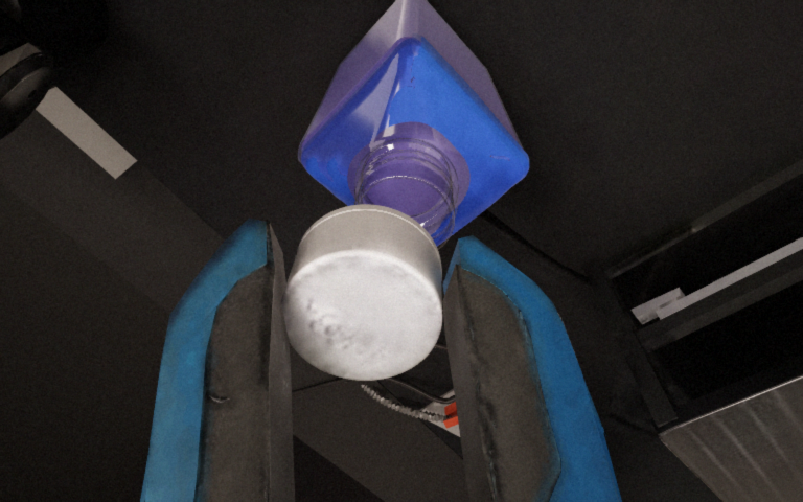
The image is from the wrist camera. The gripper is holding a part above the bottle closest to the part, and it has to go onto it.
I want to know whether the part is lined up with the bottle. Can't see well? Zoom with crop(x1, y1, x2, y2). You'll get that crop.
crop(240, 90, 510, 360)
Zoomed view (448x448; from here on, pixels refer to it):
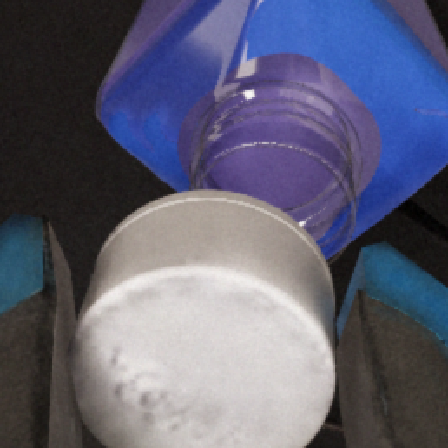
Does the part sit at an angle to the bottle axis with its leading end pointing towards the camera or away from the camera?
away
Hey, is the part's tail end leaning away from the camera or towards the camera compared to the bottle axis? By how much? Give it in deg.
towards, 5.5 degrees
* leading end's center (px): (212, 300)
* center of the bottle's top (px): (271, 216)
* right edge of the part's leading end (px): (333, 310)
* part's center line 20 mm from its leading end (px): (201, 372)
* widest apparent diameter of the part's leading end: 242 px
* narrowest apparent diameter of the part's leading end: 204 px
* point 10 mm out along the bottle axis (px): (270, 244)
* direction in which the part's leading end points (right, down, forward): [0.02, -0.49, 0.87]
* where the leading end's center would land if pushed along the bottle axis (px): (224, 210)
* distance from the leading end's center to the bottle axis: 9 mm
